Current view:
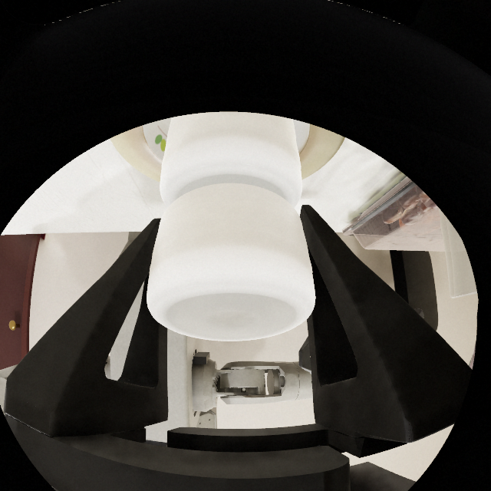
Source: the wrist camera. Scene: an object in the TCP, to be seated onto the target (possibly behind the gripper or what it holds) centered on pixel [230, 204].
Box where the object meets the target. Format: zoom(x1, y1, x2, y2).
zoom(110, 80, 380, 350)
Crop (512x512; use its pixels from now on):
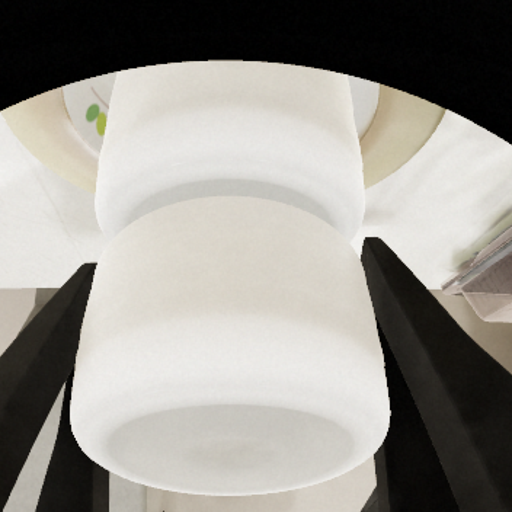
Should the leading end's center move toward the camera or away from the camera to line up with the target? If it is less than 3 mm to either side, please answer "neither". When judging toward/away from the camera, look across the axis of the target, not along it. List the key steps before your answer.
Leading end at (229, 303), target at (229, 237)
Gap along the axis ≈ 11.1 mm
Pushed straight on, it lands at (229, 252)
Its miss has a component of 15.0 px away from the camera
Scale that way ≈ 2.2 px/mm
Offset = 15.0 / 2.2 = 6.8 mm
=> Toward
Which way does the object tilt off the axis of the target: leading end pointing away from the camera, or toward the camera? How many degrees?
Away, 20°
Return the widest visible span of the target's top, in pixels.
261 px
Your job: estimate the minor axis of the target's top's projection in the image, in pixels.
123 px
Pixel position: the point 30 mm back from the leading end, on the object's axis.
(230, 448)
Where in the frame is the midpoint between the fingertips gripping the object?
(229, 269)
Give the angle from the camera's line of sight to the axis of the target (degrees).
63°
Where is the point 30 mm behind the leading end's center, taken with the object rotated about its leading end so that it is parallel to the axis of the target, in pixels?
(230, 458)
